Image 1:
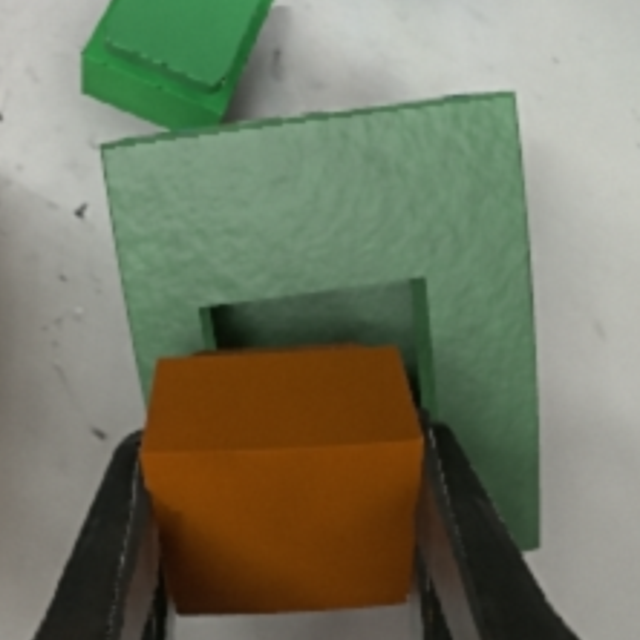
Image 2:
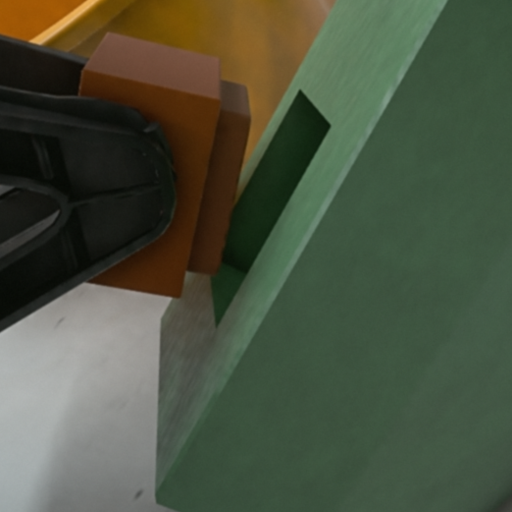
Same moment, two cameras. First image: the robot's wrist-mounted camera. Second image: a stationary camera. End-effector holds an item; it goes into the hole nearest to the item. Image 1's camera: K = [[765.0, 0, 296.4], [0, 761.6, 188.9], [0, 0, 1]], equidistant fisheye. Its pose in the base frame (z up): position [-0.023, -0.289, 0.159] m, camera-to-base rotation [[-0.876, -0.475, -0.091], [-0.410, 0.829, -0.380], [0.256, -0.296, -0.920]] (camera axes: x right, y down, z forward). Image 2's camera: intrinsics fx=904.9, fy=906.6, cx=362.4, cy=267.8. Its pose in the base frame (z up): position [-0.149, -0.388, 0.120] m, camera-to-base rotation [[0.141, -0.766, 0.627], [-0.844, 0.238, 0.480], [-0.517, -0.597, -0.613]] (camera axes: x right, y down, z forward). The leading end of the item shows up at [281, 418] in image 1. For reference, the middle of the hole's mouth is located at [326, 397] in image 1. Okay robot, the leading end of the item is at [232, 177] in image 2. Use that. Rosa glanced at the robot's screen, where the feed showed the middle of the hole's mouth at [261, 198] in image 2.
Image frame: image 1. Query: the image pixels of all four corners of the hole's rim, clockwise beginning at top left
[198, 307], [425, 276], [442, 475], [233, 505]
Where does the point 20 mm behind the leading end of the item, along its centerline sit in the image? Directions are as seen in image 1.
[286, 517]
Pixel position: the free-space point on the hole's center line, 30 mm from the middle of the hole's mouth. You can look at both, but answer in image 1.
[346, 492]
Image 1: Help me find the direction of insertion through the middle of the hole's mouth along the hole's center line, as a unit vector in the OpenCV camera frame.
[-0.04, -0.11, 0.99]
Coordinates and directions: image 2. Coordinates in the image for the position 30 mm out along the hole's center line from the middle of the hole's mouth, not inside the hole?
[82, 107]
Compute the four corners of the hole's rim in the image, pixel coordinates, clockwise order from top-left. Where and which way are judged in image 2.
[299, 88], [331, 125], [215, 329], [207, 254]
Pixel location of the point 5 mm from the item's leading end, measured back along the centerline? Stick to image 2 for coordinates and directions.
[202, 171]
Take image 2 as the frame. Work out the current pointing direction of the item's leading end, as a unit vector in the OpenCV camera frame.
[0.96, 0.18, 0.23]
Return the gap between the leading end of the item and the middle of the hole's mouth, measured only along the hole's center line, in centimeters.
0.44 cm
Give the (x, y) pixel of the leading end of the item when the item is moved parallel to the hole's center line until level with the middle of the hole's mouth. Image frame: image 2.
[256, 190]
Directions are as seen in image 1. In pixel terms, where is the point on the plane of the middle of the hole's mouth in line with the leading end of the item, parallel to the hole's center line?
[280, 407]
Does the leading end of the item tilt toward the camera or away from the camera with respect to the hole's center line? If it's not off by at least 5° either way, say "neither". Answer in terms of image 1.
Toward
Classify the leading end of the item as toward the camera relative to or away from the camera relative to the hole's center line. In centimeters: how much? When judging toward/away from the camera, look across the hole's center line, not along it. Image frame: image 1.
Away, 0.05 cm
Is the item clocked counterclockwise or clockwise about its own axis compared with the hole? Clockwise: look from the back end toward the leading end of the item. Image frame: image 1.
Clockwise
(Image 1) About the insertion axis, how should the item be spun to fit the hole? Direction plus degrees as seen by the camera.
CCW 5°
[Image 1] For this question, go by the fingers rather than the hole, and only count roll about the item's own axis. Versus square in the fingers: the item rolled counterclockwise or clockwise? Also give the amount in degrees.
0°
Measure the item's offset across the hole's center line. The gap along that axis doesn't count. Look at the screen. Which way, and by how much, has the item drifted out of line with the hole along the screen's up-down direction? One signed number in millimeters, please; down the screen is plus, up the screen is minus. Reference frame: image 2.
-0.9 mm
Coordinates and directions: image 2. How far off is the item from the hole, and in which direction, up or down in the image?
0.9 mm up
